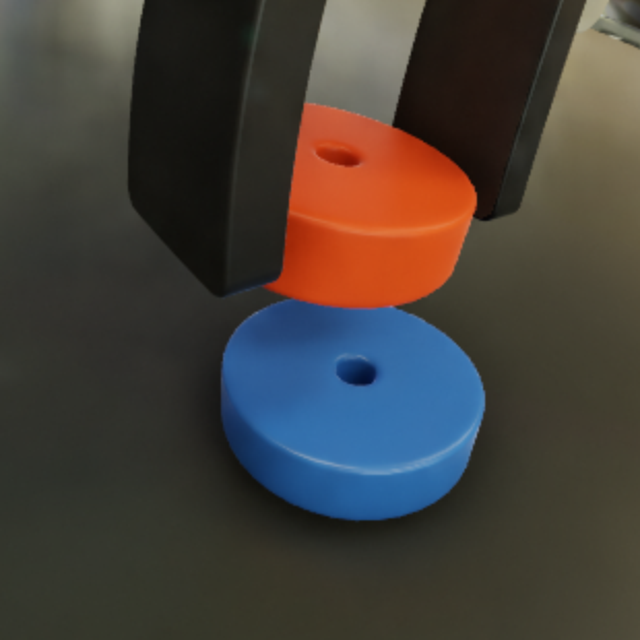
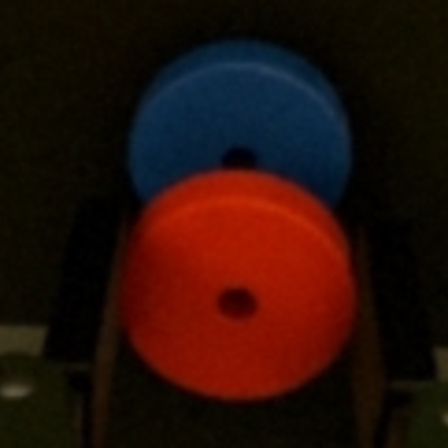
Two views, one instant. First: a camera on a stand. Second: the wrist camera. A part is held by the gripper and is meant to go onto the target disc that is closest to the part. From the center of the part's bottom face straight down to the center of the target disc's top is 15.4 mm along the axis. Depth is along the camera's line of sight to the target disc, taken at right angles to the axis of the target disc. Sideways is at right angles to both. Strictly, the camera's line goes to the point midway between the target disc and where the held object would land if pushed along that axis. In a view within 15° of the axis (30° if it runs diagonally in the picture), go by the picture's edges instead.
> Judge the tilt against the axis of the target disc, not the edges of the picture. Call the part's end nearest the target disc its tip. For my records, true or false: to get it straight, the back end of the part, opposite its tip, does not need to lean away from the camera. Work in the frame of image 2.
False

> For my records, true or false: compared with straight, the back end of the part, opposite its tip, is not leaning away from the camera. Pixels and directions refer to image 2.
True

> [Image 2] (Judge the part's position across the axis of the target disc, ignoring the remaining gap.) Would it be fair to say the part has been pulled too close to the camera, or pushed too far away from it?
pushed

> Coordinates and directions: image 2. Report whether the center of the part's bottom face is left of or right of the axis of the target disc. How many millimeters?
0.0 mm
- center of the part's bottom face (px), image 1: (320, 227)
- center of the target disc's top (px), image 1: (356, 368)
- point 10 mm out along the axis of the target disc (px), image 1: (367, 304)
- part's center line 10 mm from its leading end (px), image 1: (337, 153)
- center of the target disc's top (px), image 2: (239, 163)
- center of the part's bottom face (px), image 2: (237, 270)
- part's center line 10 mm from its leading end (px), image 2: (237, 307)
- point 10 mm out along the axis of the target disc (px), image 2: (239, 195)
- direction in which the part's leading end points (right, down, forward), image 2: [0.03, -0.44, 0.90]
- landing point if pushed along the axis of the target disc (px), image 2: (238, 217)
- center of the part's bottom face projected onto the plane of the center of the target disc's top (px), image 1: (305, 328)

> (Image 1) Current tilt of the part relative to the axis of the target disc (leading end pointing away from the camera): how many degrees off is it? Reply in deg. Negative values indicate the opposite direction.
1
